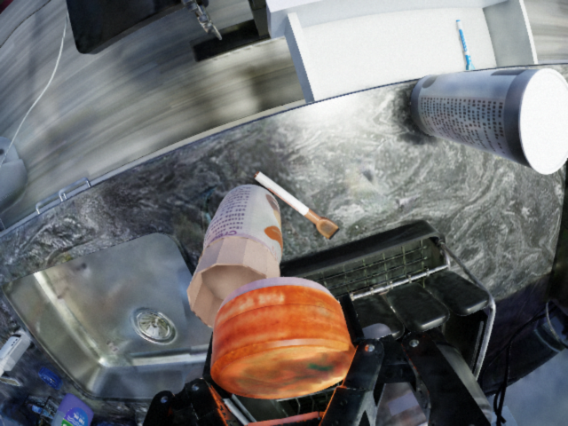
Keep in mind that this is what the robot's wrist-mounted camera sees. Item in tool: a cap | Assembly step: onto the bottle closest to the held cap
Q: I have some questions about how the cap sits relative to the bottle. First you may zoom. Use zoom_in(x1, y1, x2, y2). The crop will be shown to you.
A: zoom_in(140, 130, 420, 410)
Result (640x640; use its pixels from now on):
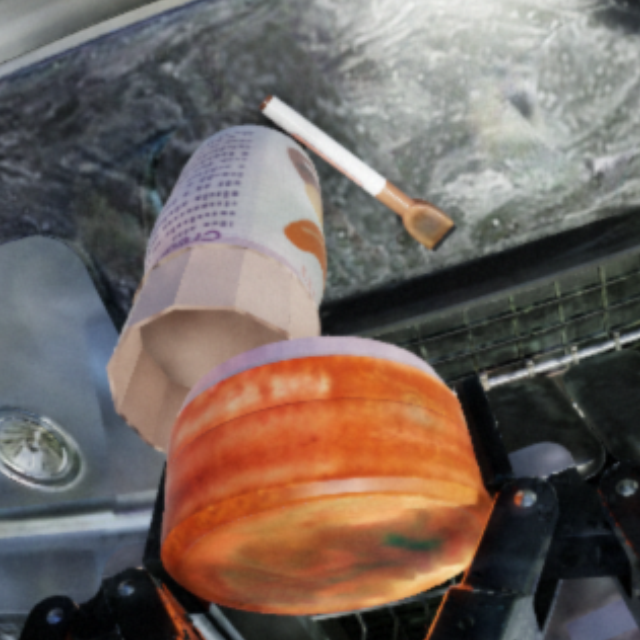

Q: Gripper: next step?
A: Swing the cap's rear end 7 degrees to the left and 13 degrees nearer to the camera, pivoting on its leading end. Move the cap 28.1 mm to the left and 18.5 mm further from the camera. Then guide it straight on.

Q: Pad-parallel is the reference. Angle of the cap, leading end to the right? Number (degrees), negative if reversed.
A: 0

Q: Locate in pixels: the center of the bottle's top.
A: (212, 394)

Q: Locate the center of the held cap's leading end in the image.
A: (314, 424)

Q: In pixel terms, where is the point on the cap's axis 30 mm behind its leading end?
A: (329, 532)

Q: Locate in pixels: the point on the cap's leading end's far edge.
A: (297, 488)

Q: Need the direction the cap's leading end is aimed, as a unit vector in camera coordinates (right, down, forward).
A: [-0.12, -0.58, 0.81]

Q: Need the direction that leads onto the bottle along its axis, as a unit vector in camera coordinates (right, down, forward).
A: [-0.03, -0.37, 0.93]

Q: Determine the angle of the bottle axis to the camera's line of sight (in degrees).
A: 40 degrees

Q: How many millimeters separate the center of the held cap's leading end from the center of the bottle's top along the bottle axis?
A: 29.5 mm

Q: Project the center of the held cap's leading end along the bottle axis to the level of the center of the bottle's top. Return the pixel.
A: (313, 354)
